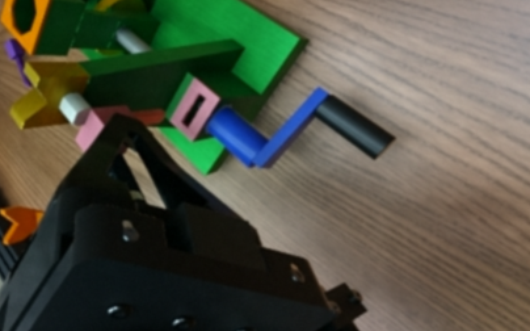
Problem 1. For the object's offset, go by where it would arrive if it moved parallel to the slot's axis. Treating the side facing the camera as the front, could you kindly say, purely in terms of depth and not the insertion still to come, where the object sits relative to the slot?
Behind it
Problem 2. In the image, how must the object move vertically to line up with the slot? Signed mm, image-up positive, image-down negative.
+5.4 mm
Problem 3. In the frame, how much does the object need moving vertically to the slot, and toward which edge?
5.4 mm, toward the top edge
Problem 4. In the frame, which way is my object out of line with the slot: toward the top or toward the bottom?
bottom
